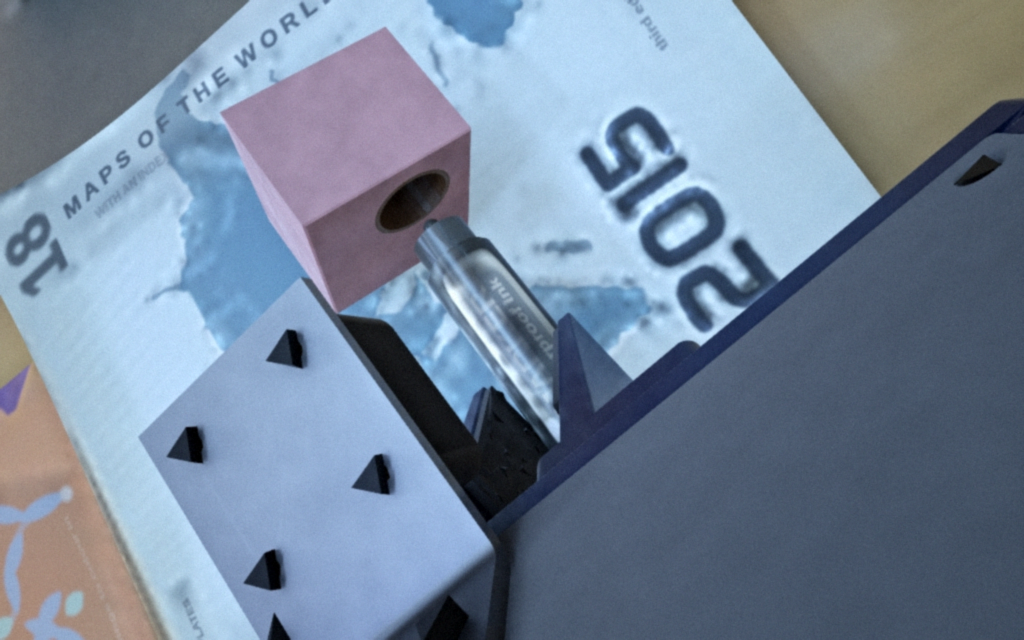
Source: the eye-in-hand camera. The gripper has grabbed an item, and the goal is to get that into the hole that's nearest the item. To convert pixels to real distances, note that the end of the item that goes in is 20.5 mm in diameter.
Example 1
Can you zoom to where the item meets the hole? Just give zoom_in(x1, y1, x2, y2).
zoom_in(320, 150, 610, 440)
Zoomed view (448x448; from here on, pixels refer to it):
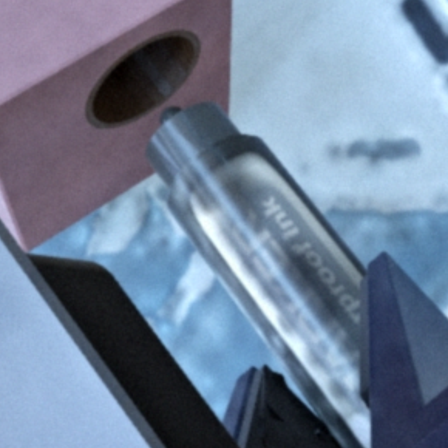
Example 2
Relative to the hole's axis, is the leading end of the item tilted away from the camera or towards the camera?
Away
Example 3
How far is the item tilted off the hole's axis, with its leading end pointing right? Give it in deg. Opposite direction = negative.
1
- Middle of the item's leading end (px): (165, 110)
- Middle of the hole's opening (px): (144, 80)
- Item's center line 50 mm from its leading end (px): (333, 328)
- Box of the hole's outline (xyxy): [92, 36, 194, 123]
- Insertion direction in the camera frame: [-0.60, -0.76, 0.26]
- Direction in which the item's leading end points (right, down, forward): [-0.58, -0.75, 0.31]
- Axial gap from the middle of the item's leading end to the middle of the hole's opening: 7 mm
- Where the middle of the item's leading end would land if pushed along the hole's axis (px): (143, 81)
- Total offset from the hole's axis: 0 mm
